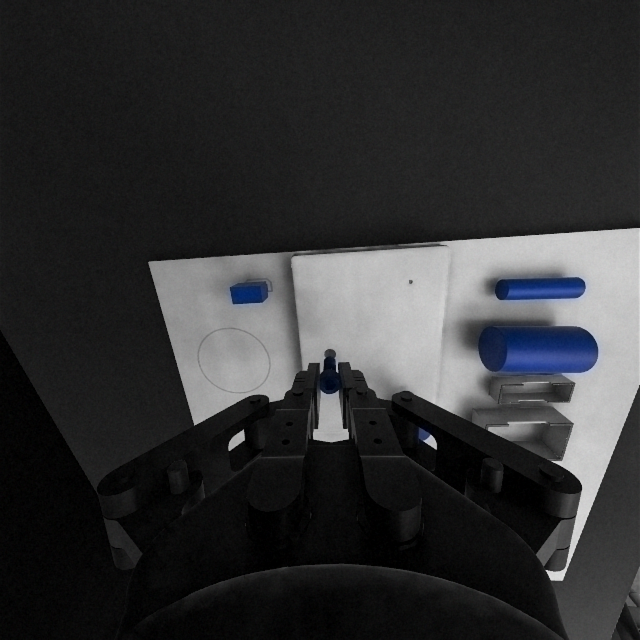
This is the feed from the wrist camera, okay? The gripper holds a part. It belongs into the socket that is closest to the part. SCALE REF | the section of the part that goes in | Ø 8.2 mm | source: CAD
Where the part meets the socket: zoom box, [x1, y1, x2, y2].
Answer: [280, 310, 380, 410]
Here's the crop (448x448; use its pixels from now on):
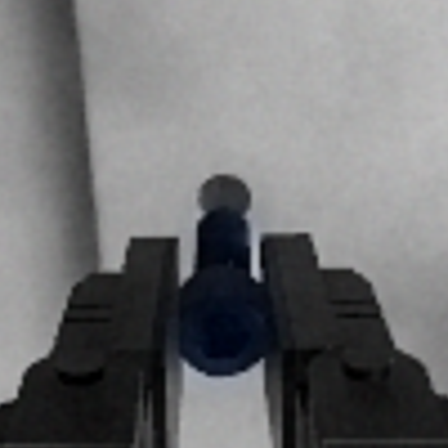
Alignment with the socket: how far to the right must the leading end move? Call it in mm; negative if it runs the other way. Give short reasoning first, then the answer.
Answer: Leading end at (223, 230), socket at (224, 198)
Gap along the axis ≈ 19.2 mm
Pushed straight in, it lands at (224, 176)
Its miss has a component of 0.0 px to the right
Scale that way ≈ 5.84 px/mm
Offset = 0.0 / 5.84 = 0.0 mm
Answer: 0.0
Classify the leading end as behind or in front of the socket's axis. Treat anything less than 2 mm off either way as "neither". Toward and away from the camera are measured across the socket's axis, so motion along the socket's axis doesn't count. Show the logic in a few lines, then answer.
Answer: Leading end at (223, 230), socket at (224, 198)
Gap along the axis ≈ 19.2 mm
Pushed straight in, it lands at (224, 176)
Its miss has a component of 22.9 px toward the viewer
Scale that way ≈ 5.27 px/mm
Offset = 22.9 / 5.27 = 4.3 mm
Answer: In front
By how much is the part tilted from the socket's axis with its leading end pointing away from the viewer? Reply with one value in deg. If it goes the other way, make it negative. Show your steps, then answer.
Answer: If it were straight, the part would be seen about 28° from end-on
It's seen about 30° from end-on
Its tail end leans 30 - 28 = 2° away from the viewer, so its leading end points toward the viewer
Answer: -2
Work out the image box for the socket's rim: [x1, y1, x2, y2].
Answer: [198, 175, 249, 222]
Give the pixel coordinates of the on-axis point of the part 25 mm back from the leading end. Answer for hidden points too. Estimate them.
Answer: (221, 325)
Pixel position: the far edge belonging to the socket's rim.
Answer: (223, 222)
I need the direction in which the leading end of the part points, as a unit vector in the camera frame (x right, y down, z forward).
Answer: [0.05, -0.36, 0.93]
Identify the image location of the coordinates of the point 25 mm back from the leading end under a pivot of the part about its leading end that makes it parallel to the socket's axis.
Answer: (221, 319)
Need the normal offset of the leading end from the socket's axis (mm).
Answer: 4.3 mm
